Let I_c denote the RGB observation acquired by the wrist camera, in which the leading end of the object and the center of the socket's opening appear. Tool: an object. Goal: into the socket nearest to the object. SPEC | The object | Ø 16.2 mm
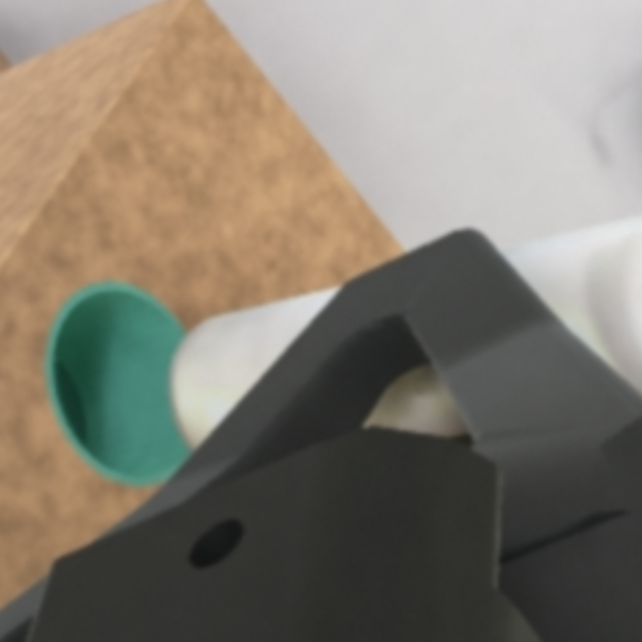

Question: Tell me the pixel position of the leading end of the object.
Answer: (211, 398)
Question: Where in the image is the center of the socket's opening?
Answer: (128, 382)
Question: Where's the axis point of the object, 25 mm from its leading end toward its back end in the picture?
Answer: (404, 358)
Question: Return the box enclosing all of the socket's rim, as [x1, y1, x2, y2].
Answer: [53, 290, 198, 477]
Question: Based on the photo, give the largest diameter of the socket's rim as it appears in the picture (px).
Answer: 191
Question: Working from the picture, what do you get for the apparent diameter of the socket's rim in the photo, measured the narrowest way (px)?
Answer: 139
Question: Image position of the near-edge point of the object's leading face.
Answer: (162, 415)
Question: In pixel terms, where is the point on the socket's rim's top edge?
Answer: (99, 291)
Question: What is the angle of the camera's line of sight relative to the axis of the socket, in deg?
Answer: 45
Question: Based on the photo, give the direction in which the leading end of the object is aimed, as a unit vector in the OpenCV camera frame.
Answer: [-0.85, 0.19, 0.48]
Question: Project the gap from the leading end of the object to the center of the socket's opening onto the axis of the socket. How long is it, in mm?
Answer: 3 mm
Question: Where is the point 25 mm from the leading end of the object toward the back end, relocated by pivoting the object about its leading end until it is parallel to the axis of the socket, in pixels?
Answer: (400, 340)
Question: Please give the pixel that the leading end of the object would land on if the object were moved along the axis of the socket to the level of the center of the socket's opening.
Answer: (189, 405)
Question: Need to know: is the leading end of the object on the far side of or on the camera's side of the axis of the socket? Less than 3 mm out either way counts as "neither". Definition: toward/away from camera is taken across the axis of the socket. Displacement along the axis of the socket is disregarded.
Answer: Far side
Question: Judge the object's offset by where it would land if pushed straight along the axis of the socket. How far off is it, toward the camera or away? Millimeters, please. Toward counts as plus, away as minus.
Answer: -7 mm
